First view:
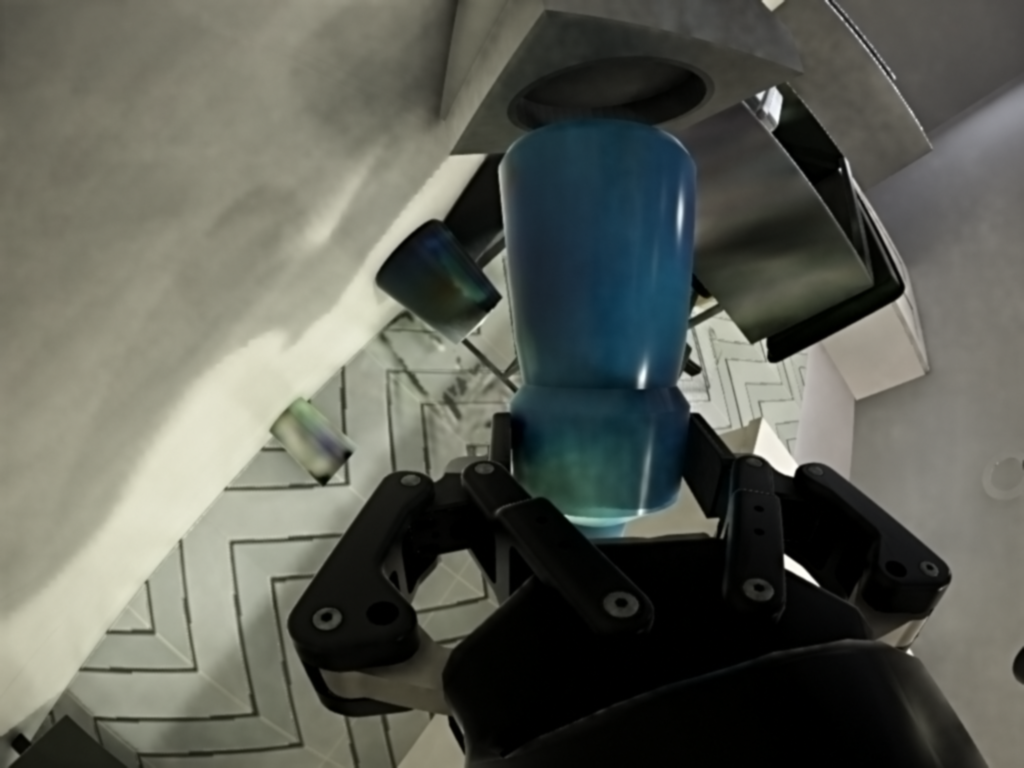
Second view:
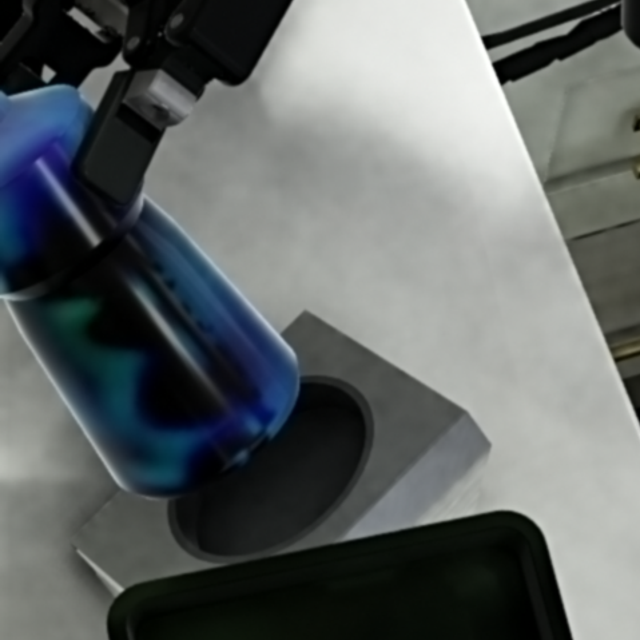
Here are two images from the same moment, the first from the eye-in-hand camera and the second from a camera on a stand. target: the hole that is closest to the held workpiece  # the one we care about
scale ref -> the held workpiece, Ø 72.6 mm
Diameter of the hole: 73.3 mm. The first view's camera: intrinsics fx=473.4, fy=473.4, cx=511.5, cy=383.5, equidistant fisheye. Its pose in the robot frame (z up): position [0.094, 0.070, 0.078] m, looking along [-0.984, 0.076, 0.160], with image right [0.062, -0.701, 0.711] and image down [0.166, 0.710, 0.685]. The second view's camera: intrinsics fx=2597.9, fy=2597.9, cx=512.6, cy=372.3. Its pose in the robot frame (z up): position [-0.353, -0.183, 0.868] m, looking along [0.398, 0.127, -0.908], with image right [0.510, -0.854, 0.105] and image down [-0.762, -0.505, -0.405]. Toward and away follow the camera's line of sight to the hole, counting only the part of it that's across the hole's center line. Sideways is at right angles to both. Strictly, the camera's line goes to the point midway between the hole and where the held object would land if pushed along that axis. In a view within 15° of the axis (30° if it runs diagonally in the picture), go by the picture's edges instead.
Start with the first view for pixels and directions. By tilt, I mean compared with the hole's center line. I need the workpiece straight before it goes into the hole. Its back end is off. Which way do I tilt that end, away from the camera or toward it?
Away from the camera.
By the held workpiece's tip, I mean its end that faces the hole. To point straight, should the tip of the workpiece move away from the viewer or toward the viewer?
toward
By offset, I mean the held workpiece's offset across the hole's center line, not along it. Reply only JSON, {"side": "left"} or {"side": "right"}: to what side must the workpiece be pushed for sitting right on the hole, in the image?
{"side": "right"}
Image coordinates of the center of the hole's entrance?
(611, 103)
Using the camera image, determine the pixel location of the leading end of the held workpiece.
(597, 159)
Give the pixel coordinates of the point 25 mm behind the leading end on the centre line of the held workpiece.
(599, 222)
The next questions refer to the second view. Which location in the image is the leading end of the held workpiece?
(214, 427)
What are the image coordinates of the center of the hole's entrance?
(269, 467)
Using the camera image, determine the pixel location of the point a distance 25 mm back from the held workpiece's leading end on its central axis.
(172, 373)
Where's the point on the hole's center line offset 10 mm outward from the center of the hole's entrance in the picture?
(254, 449)
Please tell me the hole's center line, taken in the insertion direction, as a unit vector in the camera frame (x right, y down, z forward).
[0.44, 0.63, 0.64]
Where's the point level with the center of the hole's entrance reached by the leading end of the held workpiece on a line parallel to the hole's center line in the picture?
(247, 468)
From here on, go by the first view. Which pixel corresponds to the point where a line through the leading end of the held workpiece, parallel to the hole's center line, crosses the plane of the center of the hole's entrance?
(587, 106)
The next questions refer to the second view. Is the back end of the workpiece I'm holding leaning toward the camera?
No.
